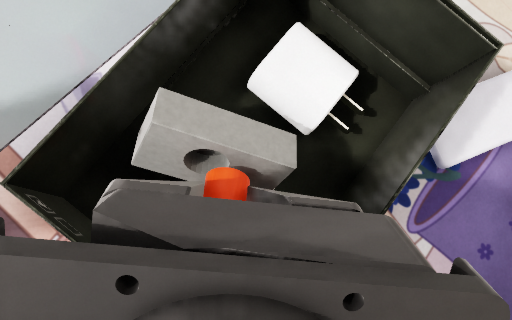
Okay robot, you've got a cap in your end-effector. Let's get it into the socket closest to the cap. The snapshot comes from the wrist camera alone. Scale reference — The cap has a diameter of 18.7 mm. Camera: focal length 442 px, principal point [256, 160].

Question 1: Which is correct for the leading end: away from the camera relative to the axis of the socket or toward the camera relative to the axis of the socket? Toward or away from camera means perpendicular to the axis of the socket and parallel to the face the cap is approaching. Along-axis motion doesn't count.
Away
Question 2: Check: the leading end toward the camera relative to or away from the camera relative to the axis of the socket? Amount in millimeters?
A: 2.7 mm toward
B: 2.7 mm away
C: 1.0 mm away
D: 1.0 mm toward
B
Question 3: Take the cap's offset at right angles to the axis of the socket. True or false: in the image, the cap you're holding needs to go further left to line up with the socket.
True
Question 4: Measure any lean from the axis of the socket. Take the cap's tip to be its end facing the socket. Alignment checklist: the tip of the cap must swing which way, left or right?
left
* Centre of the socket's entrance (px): [206, 162]
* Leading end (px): [227, 179]
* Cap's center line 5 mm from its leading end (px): [226, 190]
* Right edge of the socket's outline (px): [229, 165]
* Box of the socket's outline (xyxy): [183, 148, 229, 174]
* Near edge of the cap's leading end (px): [229, 167]
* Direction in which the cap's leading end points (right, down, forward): [0.10, -0.81, 0.57]
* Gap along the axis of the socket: 5.7 mm
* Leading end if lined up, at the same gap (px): [204, 173]
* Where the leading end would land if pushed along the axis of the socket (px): [228, 168]
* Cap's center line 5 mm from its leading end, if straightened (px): [226, 190]
